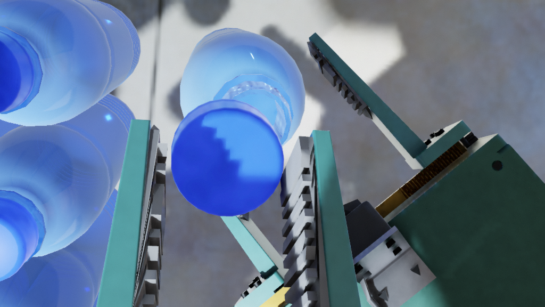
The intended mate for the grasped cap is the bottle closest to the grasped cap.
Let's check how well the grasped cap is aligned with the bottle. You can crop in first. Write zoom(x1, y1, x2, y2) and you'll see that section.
zoom(80, 10, 350, 280)
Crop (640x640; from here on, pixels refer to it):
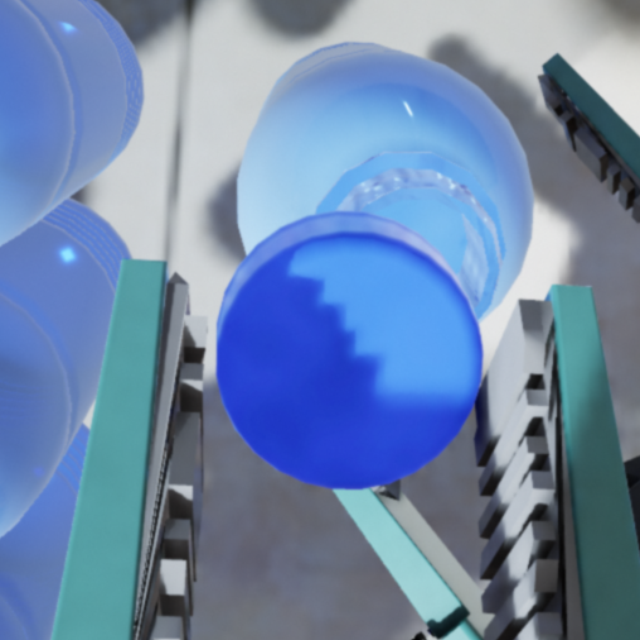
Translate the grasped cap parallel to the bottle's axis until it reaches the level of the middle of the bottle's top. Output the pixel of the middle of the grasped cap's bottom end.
[336, 272]
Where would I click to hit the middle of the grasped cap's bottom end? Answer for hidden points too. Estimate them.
[345, 336]
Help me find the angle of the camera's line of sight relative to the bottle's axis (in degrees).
13 degrees
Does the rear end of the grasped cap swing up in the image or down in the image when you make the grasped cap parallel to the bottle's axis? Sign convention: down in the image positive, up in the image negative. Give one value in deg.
1
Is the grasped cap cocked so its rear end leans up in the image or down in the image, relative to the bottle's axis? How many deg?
Up, 1 degree
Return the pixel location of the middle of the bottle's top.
[417, 270]
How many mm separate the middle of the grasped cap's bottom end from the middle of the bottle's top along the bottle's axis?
Unclear from nearly end-on: roughly 21 to 39 mm. A look from the side would help.
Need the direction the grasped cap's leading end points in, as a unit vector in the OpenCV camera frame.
[-0.15, -0.24, 0.96]
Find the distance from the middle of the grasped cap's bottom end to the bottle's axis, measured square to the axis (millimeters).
11.8 mm
